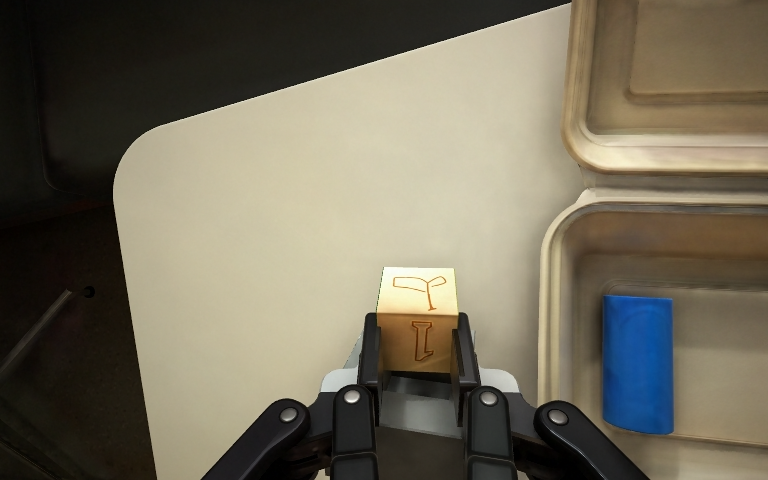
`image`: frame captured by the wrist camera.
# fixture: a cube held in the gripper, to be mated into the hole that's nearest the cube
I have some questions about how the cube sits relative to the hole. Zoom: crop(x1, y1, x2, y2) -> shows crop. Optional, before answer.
crop(290, 210, 520, 440)
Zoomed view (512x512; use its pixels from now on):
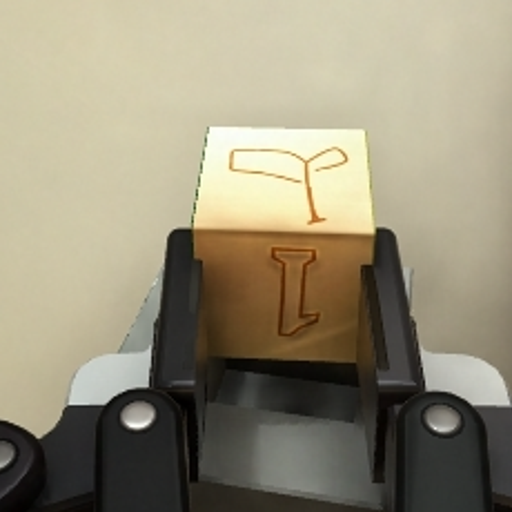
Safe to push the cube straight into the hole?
No. Tilt the cube's tail end 8 deg away from the camera, pivoting on its leading end. Roll it 8 deg clockwise, as seen from its tail end. Then slide it straight in.
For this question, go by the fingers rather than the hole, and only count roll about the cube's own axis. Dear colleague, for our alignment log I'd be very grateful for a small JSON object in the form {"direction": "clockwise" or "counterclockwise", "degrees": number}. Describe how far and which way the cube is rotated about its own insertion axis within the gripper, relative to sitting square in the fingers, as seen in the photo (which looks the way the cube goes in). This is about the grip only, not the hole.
{"direction": "clockwise", "degrees": 3}
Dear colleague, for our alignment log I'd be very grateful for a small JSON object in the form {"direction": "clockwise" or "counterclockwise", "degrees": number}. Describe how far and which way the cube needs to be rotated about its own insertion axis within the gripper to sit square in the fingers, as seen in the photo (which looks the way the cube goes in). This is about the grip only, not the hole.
{"direction": "counterclockwise", "degrees": 3}
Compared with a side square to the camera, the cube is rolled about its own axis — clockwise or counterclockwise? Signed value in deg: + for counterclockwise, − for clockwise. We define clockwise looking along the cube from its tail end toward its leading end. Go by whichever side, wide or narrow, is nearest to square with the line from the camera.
-2
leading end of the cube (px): (284, 301)
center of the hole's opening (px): (283, 356)
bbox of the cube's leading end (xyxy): [198, 247, 367, 365]
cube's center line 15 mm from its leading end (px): (284, 240)
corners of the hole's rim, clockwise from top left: (224, 301), (369, 318), (354, 423), (186, 398)
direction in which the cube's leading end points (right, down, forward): [0.04, 0.87, 0.50]
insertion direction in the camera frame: [0.03, 0.93, 0.37]
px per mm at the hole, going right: 5.1
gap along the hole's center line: 13 mm
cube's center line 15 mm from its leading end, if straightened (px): (284, 233)
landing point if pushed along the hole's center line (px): (284, 356)
